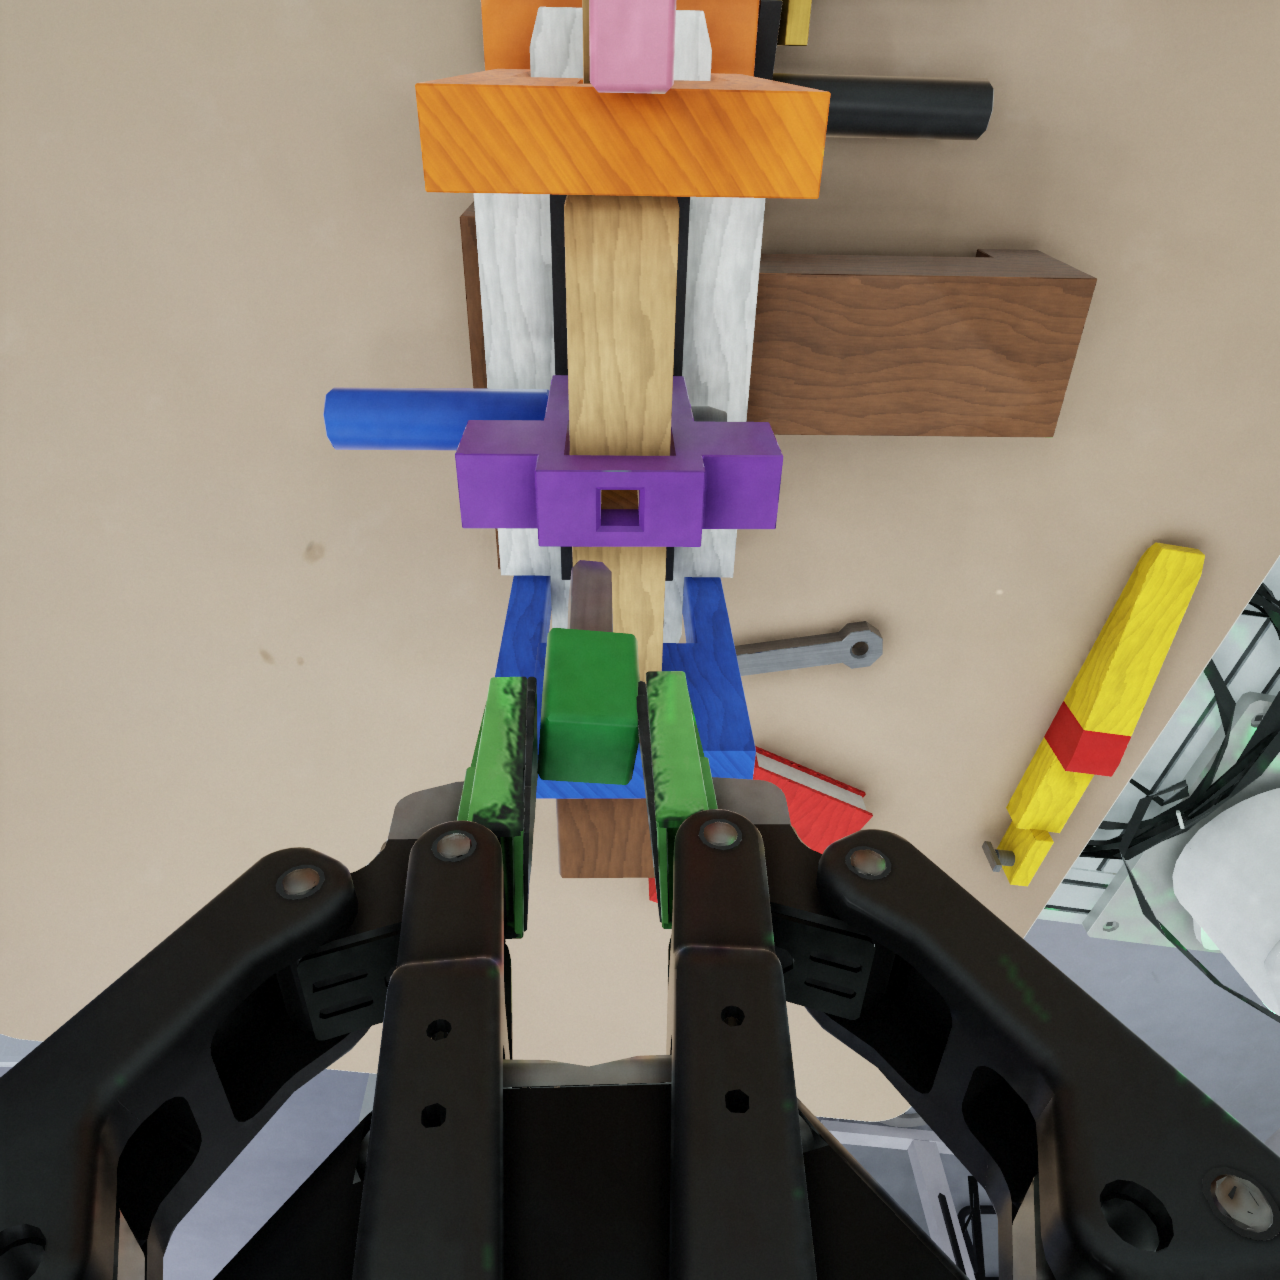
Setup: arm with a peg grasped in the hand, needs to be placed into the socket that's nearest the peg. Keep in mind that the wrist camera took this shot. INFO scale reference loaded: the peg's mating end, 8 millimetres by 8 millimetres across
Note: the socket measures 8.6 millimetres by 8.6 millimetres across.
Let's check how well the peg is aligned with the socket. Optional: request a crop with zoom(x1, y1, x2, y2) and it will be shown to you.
zoom(500, 410, 740, 650)
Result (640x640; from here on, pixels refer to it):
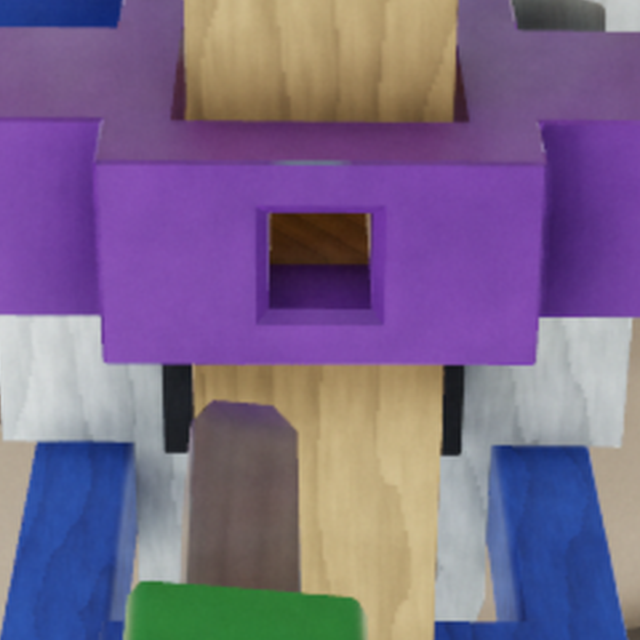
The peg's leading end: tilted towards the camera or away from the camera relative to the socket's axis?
Towards
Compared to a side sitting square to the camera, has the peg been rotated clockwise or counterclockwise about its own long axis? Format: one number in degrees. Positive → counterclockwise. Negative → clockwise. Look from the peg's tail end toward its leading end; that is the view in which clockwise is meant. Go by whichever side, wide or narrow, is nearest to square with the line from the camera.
-5
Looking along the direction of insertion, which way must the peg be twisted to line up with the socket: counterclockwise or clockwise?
counterclockwise
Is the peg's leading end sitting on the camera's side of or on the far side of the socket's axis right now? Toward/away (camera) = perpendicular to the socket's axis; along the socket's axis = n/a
Far side
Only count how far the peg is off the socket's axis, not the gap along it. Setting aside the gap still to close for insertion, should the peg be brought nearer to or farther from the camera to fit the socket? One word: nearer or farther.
nearer
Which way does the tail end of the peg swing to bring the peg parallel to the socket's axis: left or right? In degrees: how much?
1 degree left
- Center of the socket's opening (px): x=320, y=266
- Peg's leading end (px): x=240, y=427
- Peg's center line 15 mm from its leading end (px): x=239, y=547
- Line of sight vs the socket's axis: 25 degrees
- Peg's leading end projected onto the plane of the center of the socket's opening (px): x=243, y=344
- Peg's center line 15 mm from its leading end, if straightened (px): x=235, y=527
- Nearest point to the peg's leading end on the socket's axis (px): x=321, y=346
